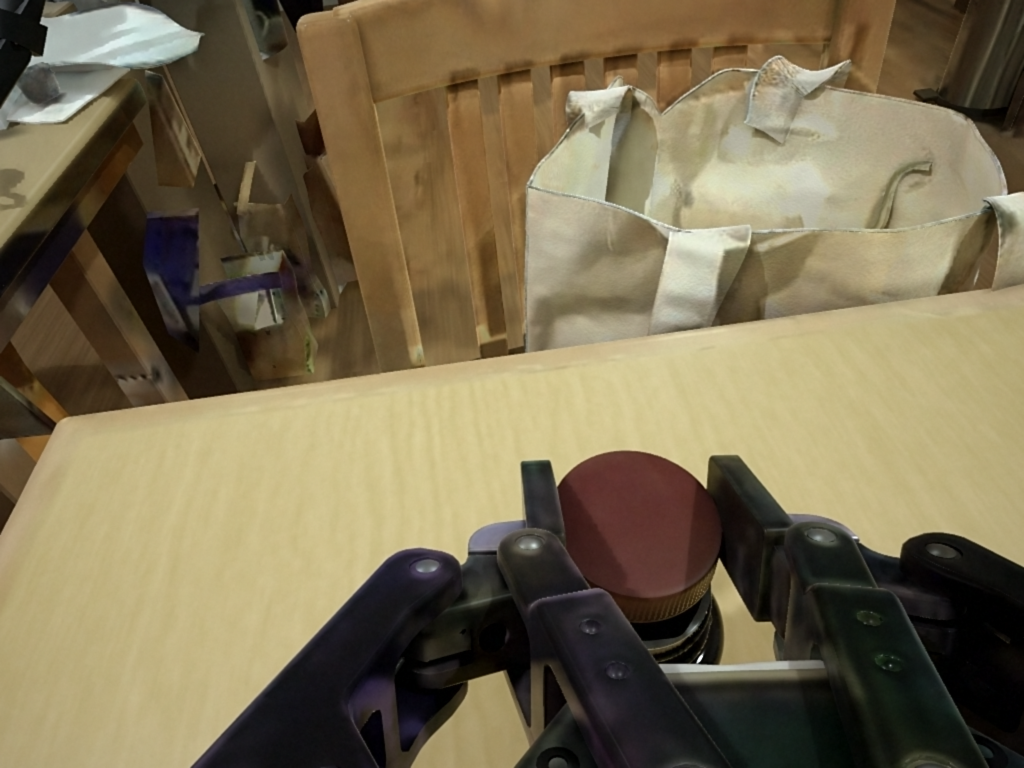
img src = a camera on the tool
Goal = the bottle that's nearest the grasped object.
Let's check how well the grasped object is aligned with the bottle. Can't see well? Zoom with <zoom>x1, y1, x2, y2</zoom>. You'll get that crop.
<zoom>510, 440, 770, 700</zoom>
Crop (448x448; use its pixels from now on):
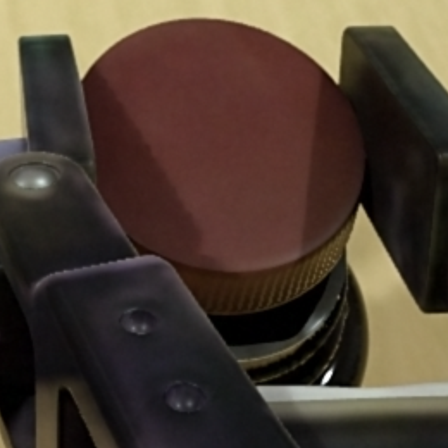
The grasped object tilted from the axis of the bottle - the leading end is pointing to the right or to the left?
Left
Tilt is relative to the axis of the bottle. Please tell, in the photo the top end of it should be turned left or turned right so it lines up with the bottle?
left
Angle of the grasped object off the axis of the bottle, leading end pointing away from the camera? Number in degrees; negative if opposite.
1
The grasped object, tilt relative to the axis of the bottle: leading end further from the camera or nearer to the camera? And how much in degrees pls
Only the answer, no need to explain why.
1° further
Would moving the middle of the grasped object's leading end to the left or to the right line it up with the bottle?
Right
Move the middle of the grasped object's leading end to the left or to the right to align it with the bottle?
Right
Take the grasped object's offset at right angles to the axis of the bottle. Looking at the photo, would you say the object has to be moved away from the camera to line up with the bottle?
No
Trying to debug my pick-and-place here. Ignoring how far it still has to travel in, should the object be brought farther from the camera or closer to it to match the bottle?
Closer
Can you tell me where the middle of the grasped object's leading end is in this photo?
(206, 174)
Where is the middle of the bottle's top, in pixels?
(220, 239)
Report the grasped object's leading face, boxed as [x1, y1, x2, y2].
[60, 54, 355, 316]
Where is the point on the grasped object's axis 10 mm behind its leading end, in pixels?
(215, 136)
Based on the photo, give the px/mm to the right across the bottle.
7.2
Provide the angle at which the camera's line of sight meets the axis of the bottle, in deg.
30
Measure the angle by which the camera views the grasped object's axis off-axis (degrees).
31
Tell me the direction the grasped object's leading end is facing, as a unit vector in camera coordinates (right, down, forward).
[0.01, 0.69, 0.73]
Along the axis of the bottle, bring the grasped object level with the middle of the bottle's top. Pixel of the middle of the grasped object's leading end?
(204, 199)
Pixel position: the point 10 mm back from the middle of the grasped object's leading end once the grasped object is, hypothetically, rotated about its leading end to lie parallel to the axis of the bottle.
(209, 133)
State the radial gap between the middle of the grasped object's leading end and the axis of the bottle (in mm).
7
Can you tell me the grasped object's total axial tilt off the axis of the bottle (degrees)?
5
